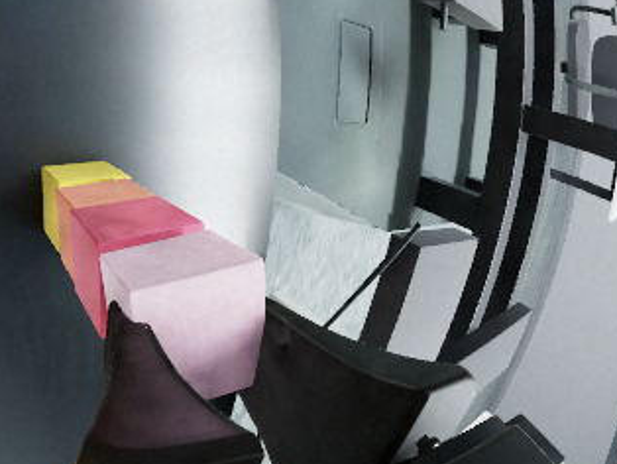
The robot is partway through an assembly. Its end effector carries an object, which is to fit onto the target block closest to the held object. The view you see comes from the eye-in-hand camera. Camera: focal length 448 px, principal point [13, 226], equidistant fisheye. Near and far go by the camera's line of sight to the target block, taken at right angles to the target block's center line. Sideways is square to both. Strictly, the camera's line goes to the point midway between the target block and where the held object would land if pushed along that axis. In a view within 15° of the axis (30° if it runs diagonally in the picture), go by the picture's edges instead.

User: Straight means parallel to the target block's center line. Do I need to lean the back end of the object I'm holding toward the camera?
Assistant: No.
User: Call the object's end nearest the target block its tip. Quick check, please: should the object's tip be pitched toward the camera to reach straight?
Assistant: Yes
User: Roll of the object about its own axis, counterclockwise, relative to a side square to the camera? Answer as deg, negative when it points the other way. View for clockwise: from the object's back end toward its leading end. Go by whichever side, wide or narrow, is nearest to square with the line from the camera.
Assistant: -33
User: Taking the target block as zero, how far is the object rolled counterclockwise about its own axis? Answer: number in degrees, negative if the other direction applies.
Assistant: 5
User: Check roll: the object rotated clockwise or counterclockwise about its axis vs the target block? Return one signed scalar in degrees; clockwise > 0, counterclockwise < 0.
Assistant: -5
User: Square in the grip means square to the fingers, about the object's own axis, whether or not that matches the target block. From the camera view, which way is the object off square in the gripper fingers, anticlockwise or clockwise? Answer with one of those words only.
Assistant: anticlockwise
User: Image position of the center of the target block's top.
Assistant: [153, 282]
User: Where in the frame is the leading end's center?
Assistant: [162, 295]
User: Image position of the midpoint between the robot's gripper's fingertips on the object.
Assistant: [178, 321]
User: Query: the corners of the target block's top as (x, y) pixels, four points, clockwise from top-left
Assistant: [97, 240], [206, 221], [199, 317], [100, 341]
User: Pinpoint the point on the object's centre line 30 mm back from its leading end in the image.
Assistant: [199, 336]
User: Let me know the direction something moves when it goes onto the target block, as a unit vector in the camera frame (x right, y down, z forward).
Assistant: [-0.15, -0.33, 0.93]
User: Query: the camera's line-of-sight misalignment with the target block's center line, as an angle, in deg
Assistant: 37°
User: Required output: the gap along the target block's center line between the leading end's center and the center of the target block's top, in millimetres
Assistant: 7.9 mm
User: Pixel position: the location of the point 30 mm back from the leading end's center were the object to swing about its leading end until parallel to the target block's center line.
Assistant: [211, 349]
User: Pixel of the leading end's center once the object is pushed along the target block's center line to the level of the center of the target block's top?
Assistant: [151, 283]
